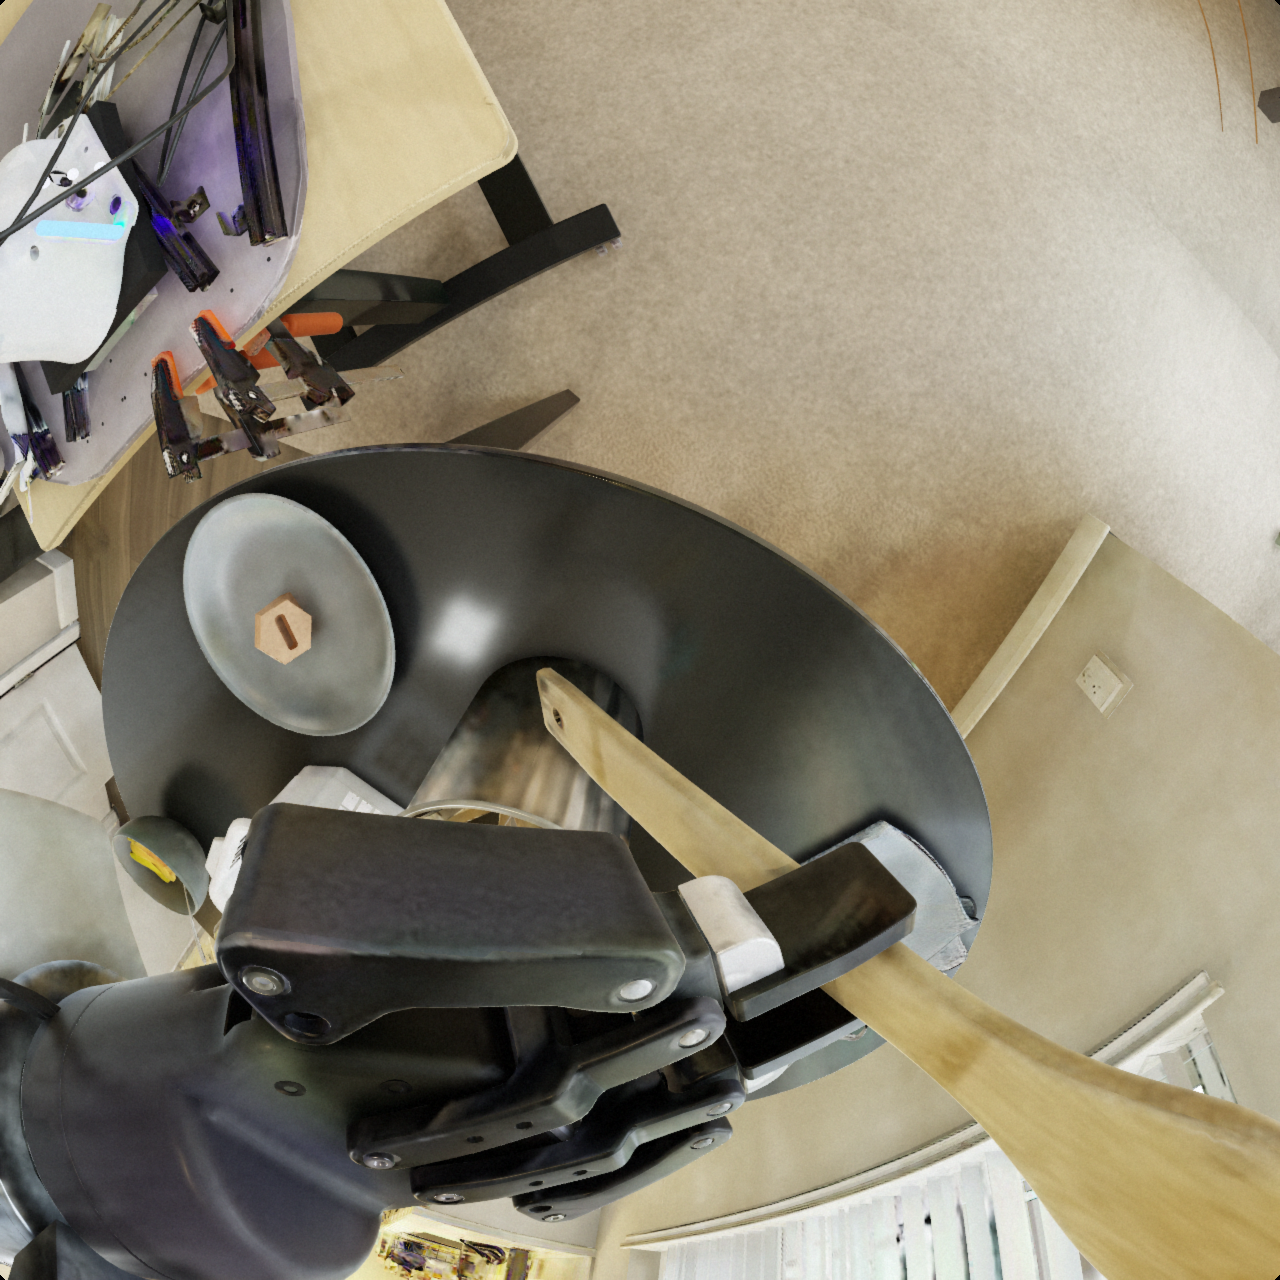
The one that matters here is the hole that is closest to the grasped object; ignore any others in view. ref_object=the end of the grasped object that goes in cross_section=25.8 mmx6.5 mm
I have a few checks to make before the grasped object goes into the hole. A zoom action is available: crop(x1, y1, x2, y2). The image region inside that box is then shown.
crop(180, 470, 840, 1130)
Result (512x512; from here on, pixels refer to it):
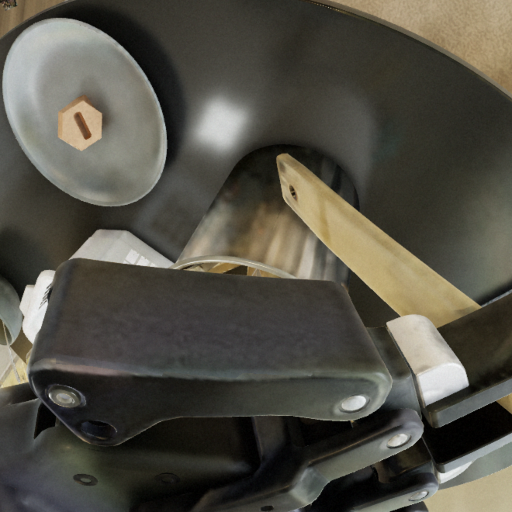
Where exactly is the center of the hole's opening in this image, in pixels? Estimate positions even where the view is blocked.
(82, 125)
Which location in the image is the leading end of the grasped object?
(283, 175)
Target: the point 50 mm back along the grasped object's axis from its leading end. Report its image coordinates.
(331, 223)
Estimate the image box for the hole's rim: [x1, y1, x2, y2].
[72, 110, 92, 141]
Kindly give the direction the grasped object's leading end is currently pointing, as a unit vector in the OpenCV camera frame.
[-0.49, -0.29, 0.82]
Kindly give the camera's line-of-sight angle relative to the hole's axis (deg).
20°
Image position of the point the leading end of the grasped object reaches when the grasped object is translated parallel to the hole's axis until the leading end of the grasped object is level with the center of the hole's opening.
(82, 125)
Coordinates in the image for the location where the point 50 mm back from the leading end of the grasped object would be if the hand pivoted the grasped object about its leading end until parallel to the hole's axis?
(368, 194)
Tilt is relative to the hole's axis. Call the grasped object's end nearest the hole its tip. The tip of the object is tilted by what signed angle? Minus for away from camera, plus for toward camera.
-17°
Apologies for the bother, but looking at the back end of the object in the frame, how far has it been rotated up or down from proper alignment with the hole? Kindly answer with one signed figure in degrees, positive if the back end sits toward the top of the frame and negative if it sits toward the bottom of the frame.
-16°
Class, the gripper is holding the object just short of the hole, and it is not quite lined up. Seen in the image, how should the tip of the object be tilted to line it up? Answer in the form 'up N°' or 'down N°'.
down 16°
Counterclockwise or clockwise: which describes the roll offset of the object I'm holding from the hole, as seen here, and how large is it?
Clockwise, 11°.
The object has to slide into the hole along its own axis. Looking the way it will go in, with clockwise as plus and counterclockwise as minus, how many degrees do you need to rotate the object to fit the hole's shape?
-11°
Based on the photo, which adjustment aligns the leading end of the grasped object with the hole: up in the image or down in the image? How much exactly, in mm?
down, 0.5 mm
